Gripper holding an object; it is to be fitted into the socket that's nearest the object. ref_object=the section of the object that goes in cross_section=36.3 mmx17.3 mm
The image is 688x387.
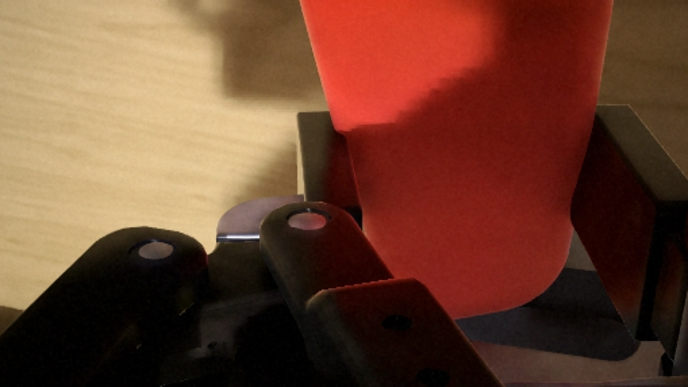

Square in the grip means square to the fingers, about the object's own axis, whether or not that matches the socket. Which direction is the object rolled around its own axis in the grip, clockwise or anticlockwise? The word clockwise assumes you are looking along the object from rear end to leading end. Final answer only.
Anticlockwise

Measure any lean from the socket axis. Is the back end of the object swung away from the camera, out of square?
No

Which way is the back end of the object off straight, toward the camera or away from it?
Toward the camera, by 3°.

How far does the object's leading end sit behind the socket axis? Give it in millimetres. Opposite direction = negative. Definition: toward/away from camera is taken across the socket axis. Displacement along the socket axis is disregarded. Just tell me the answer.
2.9

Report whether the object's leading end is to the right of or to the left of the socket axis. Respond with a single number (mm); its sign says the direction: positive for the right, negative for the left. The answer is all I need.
-14.1

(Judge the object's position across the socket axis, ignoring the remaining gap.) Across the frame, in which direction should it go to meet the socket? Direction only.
right

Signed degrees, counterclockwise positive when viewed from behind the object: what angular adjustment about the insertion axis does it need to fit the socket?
-21
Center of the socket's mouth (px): [542, 306]
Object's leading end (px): [472, 287]
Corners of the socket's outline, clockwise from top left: [454, 252], [647, 277], [639, 365], [436, 335]
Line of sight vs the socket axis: 32°
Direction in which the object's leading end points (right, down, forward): [0.16, 0.53, 0.83]
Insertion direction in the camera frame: [0.13, 0.57, 0.81]
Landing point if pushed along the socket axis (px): [472, 290]
